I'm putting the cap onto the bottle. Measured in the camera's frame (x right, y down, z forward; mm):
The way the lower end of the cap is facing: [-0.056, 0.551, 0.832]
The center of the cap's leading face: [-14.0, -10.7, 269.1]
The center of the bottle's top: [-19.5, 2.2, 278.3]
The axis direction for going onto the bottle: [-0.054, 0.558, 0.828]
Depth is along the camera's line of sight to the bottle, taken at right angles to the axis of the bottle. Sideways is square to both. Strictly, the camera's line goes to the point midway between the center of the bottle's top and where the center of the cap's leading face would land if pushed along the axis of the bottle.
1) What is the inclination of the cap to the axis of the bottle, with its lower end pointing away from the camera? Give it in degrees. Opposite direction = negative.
0
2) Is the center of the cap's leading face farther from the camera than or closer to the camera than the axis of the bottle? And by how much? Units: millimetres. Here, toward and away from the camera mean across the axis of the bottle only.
5.5 mm farther
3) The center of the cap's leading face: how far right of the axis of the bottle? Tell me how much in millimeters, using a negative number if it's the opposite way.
4.9
